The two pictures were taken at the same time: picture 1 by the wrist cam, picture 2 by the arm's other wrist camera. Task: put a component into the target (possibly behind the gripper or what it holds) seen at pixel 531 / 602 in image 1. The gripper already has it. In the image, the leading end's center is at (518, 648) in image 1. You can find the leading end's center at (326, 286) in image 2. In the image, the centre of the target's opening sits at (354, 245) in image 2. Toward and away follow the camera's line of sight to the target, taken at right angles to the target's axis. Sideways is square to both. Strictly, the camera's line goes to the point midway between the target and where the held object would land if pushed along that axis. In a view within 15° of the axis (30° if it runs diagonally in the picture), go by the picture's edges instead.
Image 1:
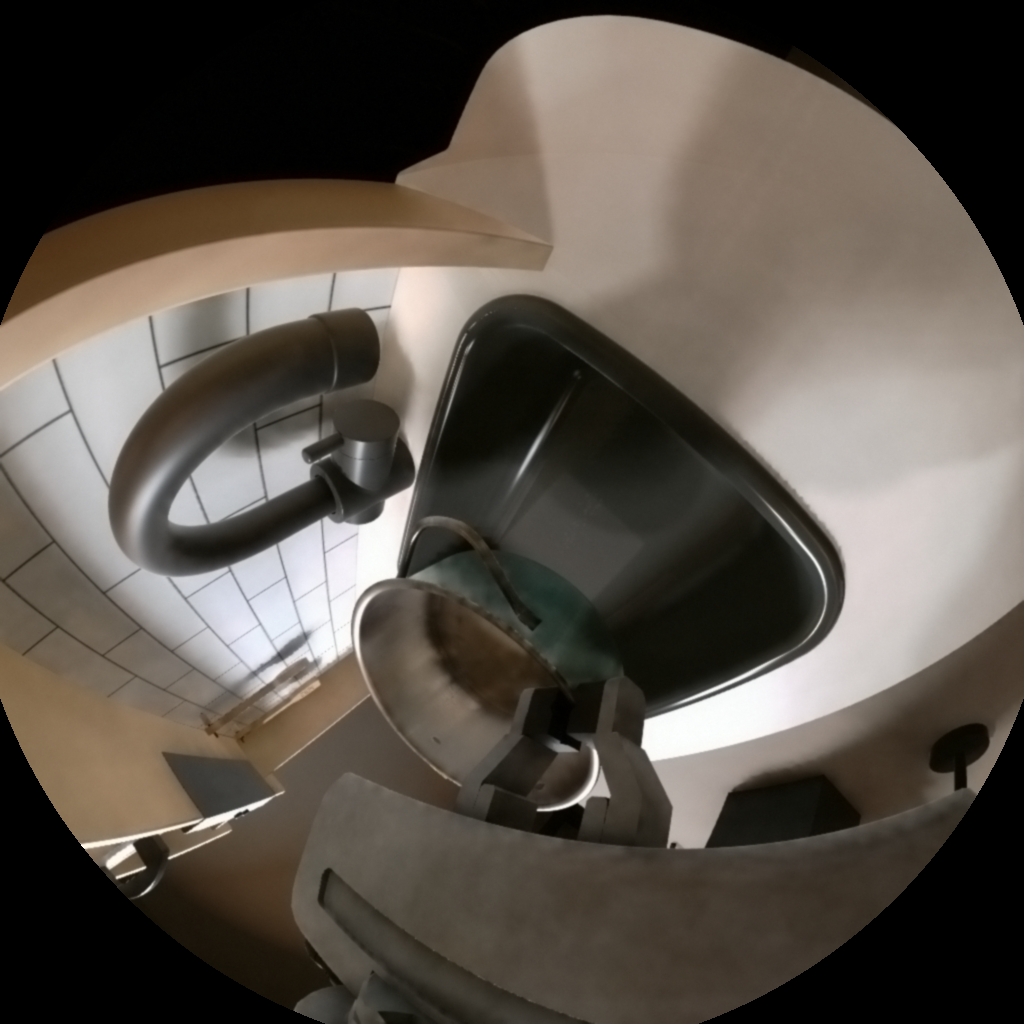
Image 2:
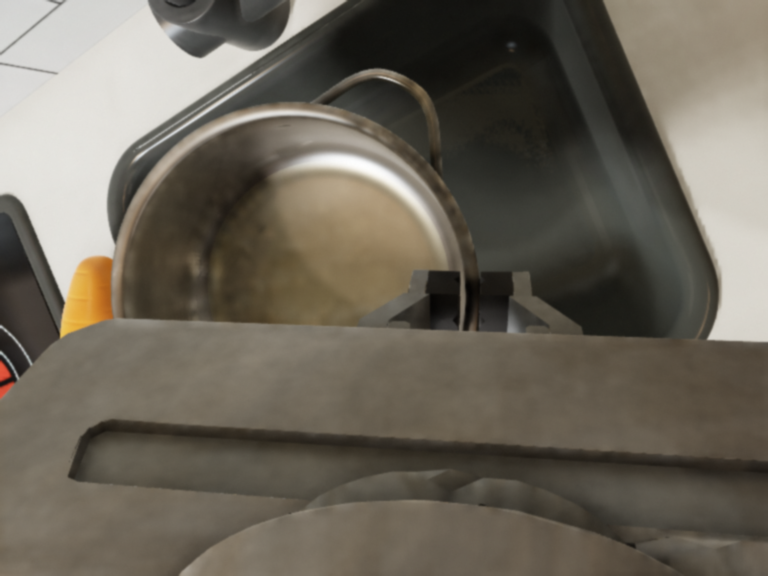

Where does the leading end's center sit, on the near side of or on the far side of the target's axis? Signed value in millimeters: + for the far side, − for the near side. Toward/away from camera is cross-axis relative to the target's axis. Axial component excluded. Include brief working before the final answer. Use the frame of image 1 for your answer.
Image 1: leading end at (518, 648), target at (531, 602)
Image 2: leading end at (326, 286), target at (354, 245)
Let g be the gap along the axis, d the offset away from image 1's camera, and s the offset to the right in image 1
s ≈ 10.9 mm
In image 1 it looks 20.5 mm out along the axis: 0.82 g + 0.57 d - 0.02 s = 20.5
In image 2 it looks 14.7 mm out along the axis: 0.43 g + 0.89 d - 0.17 s = 14.7
Solving: g = 18.6 mm, d = 9.6 mm
Answer: 9.6
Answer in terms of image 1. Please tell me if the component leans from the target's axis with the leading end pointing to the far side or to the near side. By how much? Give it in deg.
Far side, 14°
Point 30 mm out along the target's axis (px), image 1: (492, 641)
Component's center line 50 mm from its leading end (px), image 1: (455, 713)
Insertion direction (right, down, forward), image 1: [0.60, -0.44, 0.66]
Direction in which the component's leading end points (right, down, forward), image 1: [0.51, -0.27, 0.82]
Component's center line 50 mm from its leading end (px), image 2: (288, 296)
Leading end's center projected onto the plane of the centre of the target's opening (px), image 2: (346, 278)
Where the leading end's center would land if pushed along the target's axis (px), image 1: (539, 625)
